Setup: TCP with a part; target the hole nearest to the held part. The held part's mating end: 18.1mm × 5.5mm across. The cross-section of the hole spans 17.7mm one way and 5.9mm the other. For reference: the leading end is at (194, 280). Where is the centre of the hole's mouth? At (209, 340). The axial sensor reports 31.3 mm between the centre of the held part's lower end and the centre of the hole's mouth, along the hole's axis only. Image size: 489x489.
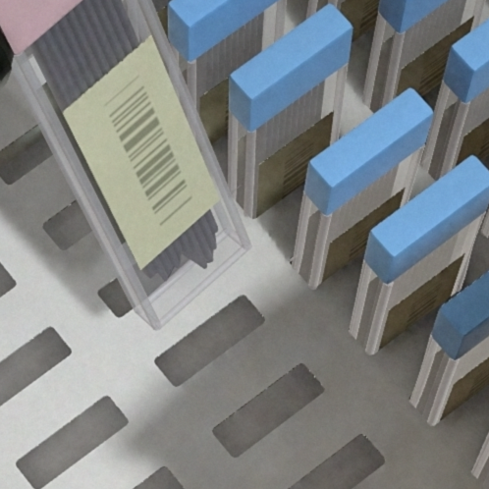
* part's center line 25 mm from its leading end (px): (147, 179)
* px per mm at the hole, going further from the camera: 6.2
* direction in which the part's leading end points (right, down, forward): [0.29, 0.49, 0.82]
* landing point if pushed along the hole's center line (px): (193, 355)
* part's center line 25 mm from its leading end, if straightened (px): (194, 208)
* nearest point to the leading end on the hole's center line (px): (211, 264)
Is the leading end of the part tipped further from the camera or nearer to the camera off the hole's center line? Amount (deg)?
10.5° nearer
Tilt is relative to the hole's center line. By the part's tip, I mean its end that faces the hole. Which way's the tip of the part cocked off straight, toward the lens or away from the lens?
Toward
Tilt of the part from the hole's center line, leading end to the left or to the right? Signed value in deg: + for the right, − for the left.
13.9
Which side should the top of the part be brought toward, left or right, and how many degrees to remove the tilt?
Right, 13.9°
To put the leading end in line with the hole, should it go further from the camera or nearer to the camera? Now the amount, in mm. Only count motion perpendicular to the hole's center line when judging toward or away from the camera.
2.4 mm further
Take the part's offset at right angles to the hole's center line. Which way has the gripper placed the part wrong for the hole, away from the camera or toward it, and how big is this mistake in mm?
Toward the camera, 2.4 mm.
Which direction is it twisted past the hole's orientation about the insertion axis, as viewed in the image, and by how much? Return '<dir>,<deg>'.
counterclockwise,4.1
